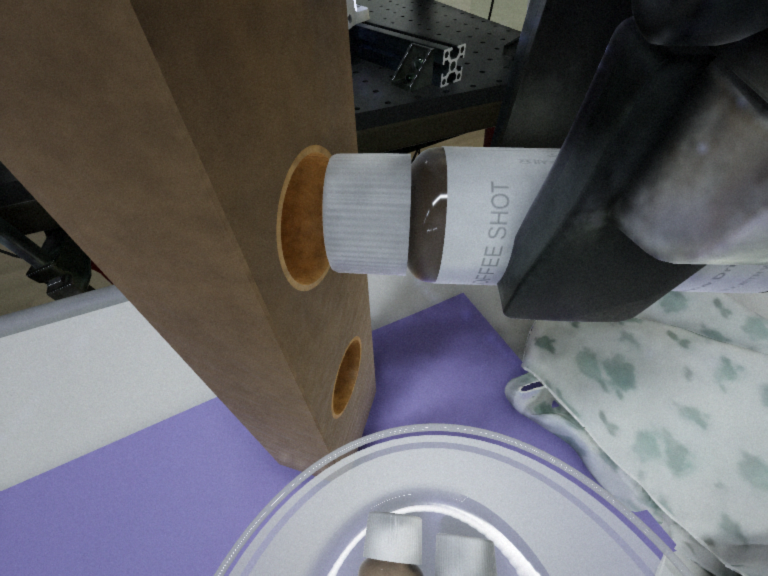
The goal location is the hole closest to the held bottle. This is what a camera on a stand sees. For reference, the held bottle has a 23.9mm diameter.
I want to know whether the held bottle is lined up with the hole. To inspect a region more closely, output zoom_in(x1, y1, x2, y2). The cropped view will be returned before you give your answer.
zoom_in(150, 60, 520, 430)
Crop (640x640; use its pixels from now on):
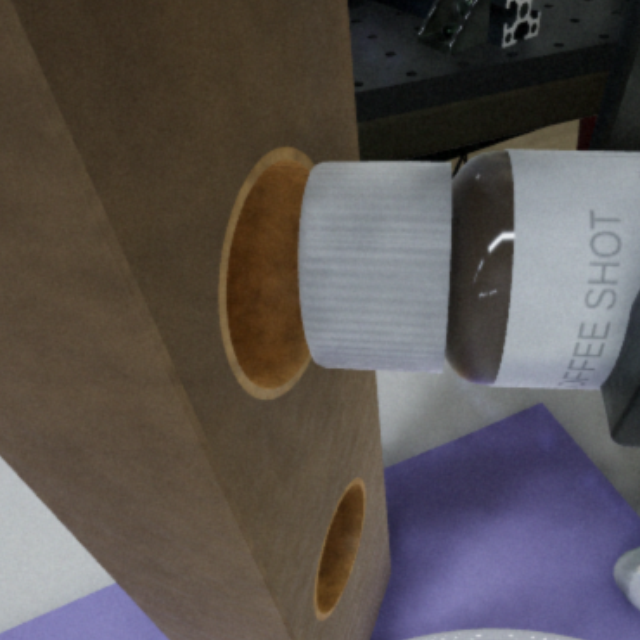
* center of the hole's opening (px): (287, 280)
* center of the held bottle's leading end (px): (318, 268)
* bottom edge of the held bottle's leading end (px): (318, 366)
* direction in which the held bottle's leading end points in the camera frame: [-1.00, -0.03, 0.03]
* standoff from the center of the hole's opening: 4.1 mm
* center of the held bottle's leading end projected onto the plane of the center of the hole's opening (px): (283, 263)
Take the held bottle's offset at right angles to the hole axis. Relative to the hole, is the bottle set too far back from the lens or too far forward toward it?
Too far forward toward the lens, 1.5 mm.
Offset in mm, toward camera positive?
1.5 mm
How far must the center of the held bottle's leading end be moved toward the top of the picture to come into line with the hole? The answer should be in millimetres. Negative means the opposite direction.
-1.7
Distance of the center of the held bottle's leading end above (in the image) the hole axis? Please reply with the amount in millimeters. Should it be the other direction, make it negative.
+1.7
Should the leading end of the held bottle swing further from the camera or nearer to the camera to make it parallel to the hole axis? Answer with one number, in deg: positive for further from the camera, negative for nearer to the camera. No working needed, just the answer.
+11
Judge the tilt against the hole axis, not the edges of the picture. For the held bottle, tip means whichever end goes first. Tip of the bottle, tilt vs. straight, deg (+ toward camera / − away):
11°
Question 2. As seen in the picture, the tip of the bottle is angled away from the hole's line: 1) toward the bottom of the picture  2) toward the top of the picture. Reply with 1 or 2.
1
